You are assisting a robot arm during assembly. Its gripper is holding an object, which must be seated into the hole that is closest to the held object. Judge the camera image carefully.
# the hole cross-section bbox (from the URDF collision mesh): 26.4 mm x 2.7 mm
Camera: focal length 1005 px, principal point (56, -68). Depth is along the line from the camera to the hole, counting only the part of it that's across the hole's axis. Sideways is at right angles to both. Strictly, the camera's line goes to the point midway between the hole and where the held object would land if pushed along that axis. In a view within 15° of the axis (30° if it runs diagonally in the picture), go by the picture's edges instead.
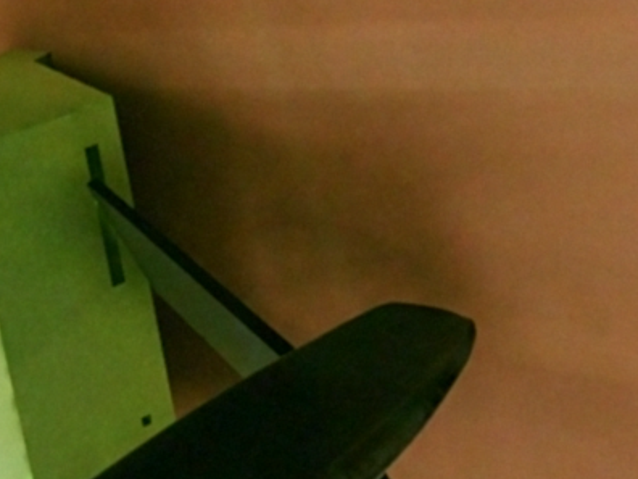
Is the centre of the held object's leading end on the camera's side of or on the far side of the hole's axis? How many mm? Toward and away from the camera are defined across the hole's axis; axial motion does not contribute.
3 mm to the far side
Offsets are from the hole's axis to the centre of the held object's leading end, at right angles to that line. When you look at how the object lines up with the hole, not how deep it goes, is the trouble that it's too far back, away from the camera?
Yes
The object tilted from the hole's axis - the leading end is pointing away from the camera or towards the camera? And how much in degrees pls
0°
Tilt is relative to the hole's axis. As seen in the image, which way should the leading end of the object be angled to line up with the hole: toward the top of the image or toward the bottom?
bottom
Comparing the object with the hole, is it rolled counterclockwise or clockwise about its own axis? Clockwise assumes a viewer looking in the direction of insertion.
counterclockwise
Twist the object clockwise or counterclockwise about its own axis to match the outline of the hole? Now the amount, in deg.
21° clockwise
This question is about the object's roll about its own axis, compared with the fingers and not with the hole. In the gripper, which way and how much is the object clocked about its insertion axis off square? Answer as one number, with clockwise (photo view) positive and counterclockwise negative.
-7°
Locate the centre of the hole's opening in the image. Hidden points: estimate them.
(105, 216)
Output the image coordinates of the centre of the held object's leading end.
(122, 231)
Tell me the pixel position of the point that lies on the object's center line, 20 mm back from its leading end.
(175, 281)
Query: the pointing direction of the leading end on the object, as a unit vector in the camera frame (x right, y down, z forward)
[-0.36, -0.11, 0.93]
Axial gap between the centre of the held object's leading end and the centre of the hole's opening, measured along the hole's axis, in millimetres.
2 mm
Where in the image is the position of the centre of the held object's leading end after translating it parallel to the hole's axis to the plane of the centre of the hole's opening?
(116, 227)
